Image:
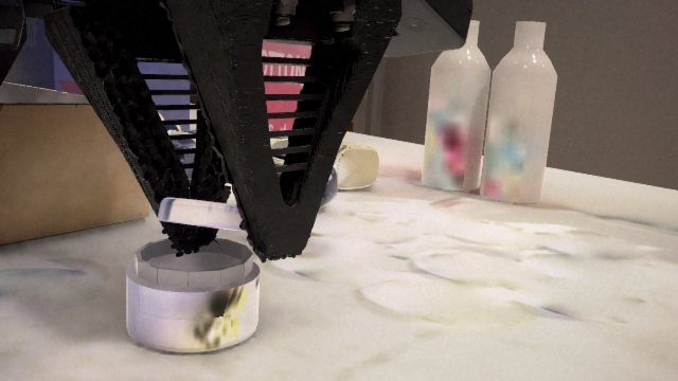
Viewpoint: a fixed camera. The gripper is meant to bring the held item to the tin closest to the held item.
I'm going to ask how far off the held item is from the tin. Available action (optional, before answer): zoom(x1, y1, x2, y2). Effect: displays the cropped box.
zoom(60, 71, 370, 381)
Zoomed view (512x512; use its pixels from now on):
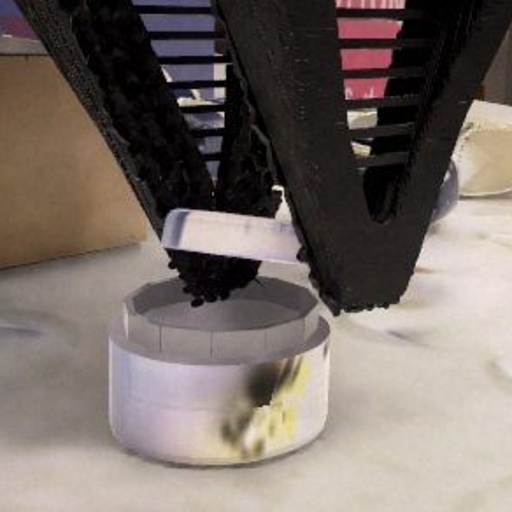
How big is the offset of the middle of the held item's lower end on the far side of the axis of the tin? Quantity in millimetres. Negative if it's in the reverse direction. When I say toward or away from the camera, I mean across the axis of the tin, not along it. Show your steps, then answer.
Bottom at (280, 262), tin at (221, 299)
Gap along the axis ≈ 9.1 mm
Pushed straight on, it lands at (279, 310)
Its miss has a component of 10.7 px closer to the camera
Scale that way ≈ 1.7 px/mm
Offset = 10.7 / 1.7 = 6.3 mm
Final answer: -6.3
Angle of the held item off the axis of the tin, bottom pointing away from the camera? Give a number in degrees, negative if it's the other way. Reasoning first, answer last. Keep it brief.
If it were straight, the held item would be seen about 74° from end-on
It's seen about 90° from end-on
Its top leans 90 - 74 = 16° farther from the camera, so its bottom points closer to the camera
Final answer: -16
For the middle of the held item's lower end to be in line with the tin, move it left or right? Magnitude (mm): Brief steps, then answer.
Bottom at (280, 262), tin at (221, 299)
Gap along the axis ≈ 9.1 mm
Pushed straight on, it lands at (279, 310)
Its miss has a component of 57.4 px right
Scale that way ≈ 5.52 px/mm
Offset = 57.4 / 5.52 = 10.4 mm
Final answer: 10.4 mm left
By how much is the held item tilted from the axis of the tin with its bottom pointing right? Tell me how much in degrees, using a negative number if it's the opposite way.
-7
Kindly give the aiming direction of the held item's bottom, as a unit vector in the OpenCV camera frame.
[-0.13, 0.99, -0.08]
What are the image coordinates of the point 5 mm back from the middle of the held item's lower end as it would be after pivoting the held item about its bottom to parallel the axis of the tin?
(281, 236)
